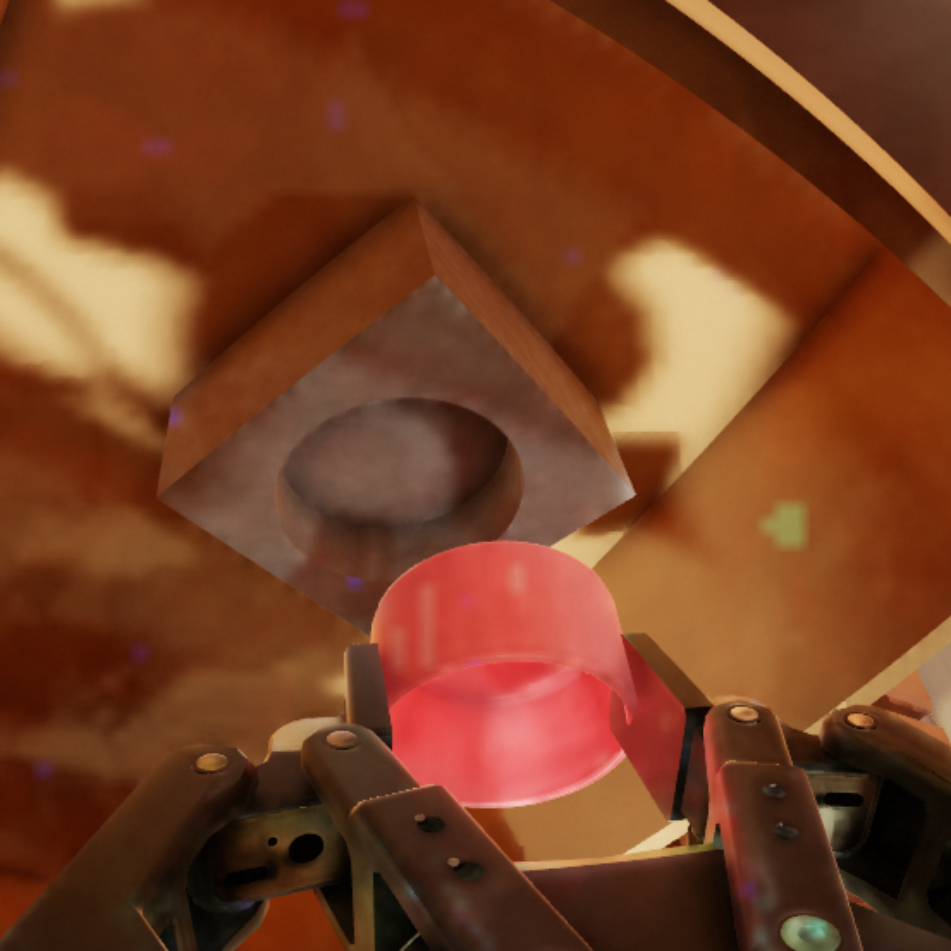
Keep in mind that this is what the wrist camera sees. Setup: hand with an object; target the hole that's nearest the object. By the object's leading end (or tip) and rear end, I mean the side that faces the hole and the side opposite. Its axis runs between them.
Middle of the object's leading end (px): [493, 622]
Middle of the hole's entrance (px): [400, 498]
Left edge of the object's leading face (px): [378, 634]
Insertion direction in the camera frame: [-0.08, -0.73, 0.68]
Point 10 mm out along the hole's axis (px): [404, 530]
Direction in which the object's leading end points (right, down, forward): [0.01, -0.69, 0.72]
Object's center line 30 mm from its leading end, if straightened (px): [517, 741]

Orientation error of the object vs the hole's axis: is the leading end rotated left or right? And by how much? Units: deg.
Right, 5°

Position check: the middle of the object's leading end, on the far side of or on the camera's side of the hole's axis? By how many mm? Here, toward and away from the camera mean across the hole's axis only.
Far side, 17.7 mm

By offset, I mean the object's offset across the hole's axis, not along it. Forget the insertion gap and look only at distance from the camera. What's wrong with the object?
Too far from the camera.

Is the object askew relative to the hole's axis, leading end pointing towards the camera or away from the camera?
Away
